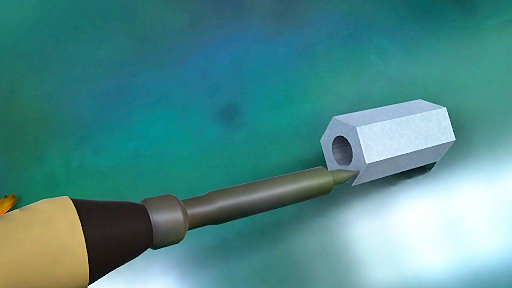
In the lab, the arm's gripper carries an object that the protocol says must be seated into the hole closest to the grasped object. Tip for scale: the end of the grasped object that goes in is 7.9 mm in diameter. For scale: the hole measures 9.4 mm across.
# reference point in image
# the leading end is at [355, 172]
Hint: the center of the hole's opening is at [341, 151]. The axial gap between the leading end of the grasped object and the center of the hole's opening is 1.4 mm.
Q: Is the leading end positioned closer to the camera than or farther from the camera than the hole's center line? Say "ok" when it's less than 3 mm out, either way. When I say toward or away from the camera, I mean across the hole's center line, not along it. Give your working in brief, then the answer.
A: Leading end at [355, 172], hole at [341, 151]
Gap along the axis ≈ 1.4 mm
Pushed straight in, it lands at [358, 171]
Its miss has a component of 10.9 px closer to the camera
Scale that way ≈ 2.19 px/mm
Offset = 10.9 / 2.19 = 5.0 mm
Final answer: Closer
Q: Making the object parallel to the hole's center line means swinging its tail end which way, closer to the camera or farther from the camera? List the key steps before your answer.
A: Leading end at [355, 172]
50 mm back along its center line: [197, 212]
If it were straight, that would be at [194, 217]
The difference has a component of 4.0 px closer to the camera
At about 1.54 px/mm, that's 4.0 / 1.54 = 2.6 mm
Its tail end leans asin(2.6 / 50) = 3° that way, so its leading end points farther from the camera
Final answer: Farther
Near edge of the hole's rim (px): [351, 148]
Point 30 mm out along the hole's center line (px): [254, 172]
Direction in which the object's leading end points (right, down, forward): [0.83, -0.15, 0.53]
